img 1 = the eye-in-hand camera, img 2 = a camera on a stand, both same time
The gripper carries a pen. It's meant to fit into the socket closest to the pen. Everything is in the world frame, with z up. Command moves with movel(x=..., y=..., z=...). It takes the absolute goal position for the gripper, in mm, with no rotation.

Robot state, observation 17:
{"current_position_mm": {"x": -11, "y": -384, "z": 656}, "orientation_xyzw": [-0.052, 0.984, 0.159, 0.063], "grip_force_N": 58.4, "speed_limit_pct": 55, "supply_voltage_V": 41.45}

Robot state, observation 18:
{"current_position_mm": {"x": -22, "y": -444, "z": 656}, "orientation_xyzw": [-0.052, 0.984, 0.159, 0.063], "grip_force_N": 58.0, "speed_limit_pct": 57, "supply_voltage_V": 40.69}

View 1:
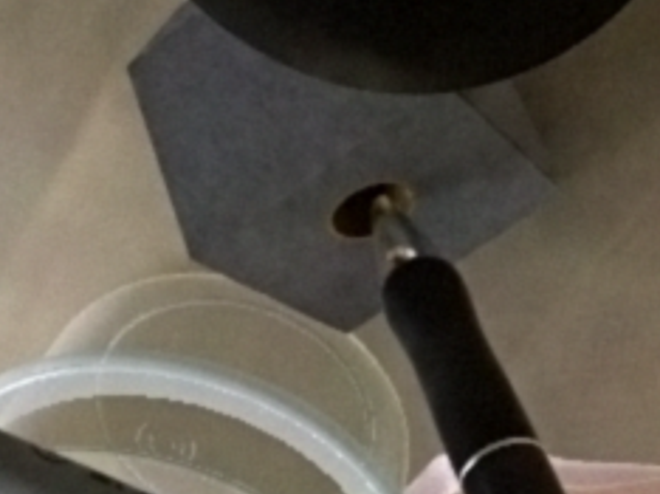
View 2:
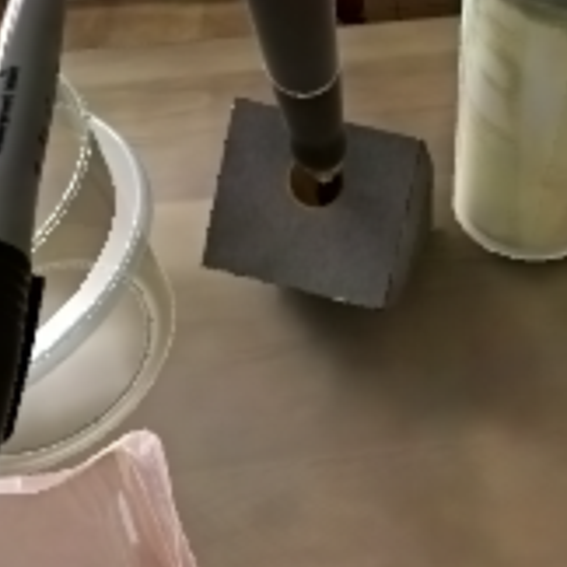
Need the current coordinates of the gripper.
{"x": -22, "y": -444, "z": 656}
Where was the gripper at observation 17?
{"x": -11, "y": -384, "z": 656}
